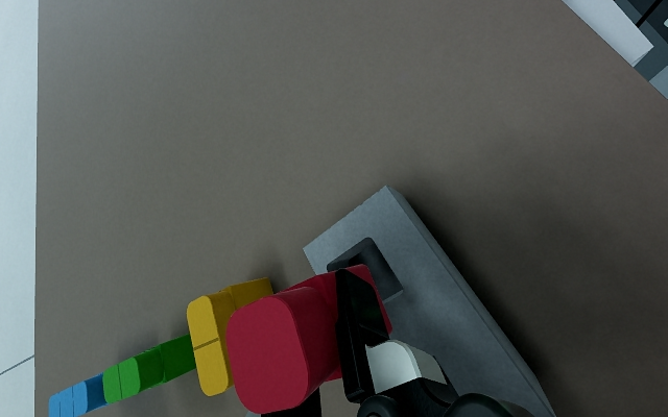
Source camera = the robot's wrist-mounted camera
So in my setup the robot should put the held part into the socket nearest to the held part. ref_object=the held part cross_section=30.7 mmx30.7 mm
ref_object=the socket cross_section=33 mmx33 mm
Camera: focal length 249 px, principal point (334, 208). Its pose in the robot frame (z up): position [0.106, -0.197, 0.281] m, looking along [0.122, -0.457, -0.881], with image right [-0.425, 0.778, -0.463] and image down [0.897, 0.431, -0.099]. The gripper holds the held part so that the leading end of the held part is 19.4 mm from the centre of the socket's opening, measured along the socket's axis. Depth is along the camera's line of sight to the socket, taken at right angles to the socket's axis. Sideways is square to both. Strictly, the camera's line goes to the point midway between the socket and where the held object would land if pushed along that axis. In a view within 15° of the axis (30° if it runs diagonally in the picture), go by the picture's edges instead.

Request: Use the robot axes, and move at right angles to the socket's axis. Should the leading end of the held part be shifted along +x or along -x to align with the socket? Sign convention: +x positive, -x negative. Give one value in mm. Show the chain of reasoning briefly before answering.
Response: Move down in the image ≈ -9.5 mm, along [0.54, 0.84, 0.00]
Move farther from the camera ≈ -3.1 mm, along [0.84, -0.54, 0.00]
x: -9.5 × 0.54 + -3.1 × 0.84 = -7.7 mm
Final answer: -7.7
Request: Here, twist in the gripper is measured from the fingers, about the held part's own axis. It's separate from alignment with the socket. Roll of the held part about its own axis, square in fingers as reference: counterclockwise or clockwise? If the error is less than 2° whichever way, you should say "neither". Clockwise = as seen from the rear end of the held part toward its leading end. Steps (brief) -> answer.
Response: Across its leading end, its midline runs from (338, 274) to (363, 341)
Square in the fingers, that would run from (334, 275) to (367, 340)
So it's rolled about 8° clockwise
Final answer: clockwise
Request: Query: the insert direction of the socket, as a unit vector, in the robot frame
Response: [0.00, 0.00, -1.00]
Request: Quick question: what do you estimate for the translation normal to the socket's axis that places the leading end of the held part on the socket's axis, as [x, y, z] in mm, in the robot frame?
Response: [-7.7, -6.4, 0.0]
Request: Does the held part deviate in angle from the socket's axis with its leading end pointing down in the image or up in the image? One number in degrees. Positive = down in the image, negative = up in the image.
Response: +1
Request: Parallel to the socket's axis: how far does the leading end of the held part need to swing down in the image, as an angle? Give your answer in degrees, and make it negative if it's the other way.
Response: -1
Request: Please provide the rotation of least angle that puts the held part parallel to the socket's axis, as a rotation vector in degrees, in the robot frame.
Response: [-1, 1, 0]
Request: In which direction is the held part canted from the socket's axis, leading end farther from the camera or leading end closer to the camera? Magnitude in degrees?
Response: 0°
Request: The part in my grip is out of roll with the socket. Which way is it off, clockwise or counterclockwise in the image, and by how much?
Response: Clockwise, by 9°.
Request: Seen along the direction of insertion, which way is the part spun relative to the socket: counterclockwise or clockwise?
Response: It's spun clockwise.
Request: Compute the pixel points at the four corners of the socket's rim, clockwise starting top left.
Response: (324, 266), (369, 234), (405, 291), (353, 321)
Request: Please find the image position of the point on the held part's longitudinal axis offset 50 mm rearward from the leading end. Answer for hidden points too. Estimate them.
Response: (275, 347)
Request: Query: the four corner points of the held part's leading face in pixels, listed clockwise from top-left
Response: (313, 284), (366, 262), (395, 332), (335, 350)
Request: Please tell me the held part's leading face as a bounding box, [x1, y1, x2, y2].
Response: [313, 262, 395, 350]
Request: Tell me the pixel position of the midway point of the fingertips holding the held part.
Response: (319, 299)
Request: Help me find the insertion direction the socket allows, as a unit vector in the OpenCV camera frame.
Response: [0.46, 0.10, 0.88]
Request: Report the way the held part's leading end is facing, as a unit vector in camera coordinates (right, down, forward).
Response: [0.47, 0.12, 0.87]
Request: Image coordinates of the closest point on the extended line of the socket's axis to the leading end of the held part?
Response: (346, 283)
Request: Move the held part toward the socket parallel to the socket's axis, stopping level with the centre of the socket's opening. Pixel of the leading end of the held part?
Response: (365, 297)
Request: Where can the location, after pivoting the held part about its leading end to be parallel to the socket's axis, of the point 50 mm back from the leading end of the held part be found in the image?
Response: (277, 351)
